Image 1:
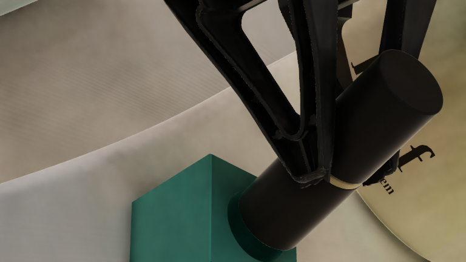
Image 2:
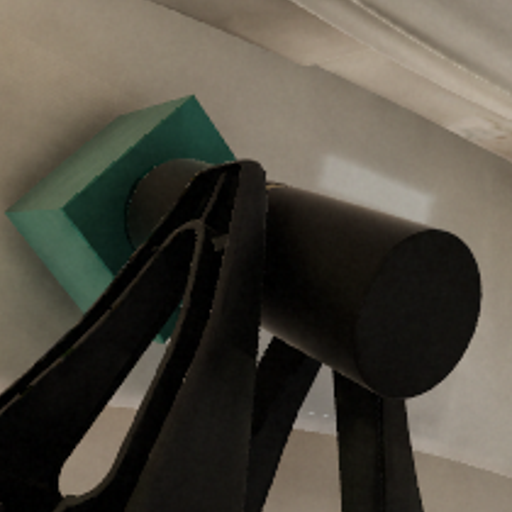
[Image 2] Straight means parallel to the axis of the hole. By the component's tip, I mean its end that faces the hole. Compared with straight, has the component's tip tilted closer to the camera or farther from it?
Farther from the camera.

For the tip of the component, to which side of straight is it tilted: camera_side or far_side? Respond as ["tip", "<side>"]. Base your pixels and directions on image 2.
["tip", "far_side"]

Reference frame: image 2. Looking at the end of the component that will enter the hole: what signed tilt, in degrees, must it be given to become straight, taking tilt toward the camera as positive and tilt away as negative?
2°

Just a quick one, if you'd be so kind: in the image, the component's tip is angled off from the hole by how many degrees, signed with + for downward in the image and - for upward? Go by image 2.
-11°

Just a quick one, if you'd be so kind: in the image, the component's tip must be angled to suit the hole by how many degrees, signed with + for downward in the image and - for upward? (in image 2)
+11°

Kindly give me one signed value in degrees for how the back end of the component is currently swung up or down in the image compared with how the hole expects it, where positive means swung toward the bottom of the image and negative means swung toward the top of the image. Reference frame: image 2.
+11°

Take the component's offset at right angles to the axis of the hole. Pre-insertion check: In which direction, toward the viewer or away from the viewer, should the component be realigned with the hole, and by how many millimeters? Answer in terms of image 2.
Away from the viewer, 2 mm

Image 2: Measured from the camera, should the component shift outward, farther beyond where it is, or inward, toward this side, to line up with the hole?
Outward
